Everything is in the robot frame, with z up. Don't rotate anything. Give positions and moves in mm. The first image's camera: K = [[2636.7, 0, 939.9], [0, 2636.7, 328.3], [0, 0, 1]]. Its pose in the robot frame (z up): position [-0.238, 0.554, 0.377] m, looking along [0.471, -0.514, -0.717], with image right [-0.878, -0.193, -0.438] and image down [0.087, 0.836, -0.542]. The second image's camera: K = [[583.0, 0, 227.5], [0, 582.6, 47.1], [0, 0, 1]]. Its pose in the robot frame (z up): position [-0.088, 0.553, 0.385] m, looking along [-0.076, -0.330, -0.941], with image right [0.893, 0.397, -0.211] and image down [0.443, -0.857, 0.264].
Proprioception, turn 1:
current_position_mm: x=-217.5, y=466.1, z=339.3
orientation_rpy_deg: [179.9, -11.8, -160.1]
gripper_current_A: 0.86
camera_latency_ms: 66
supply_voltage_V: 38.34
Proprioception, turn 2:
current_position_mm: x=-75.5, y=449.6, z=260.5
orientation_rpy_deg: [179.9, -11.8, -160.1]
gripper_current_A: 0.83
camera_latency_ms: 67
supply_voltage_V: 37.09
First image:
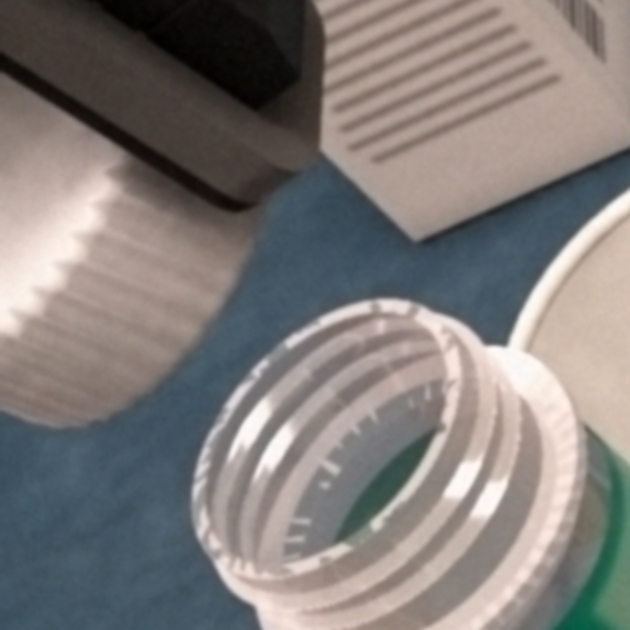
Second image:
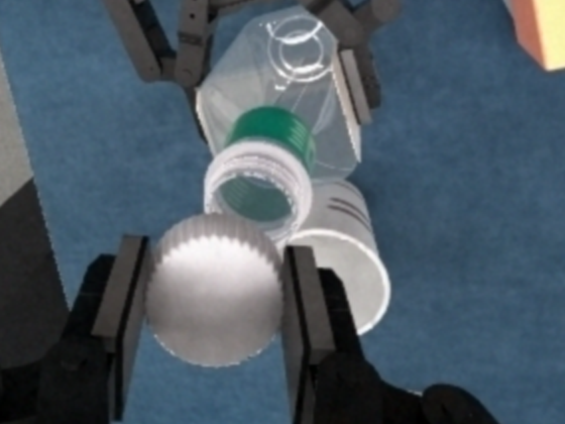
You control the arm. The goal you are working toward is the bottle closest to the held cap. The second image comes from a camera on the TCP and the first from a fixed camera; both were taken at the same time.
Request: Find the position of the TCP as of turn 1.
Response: x=-217.5, y=466.1, z=339.3
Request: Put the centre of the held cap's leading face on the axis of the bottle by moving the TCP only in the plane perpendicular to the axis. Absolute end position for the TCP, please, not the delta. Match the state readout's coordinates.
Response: x=-71.8, y=451.1, z=260.5
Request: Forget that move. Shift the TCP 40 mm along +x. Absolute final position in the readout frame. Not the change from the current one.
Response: x=-35.5, y=449.6, z=260.5
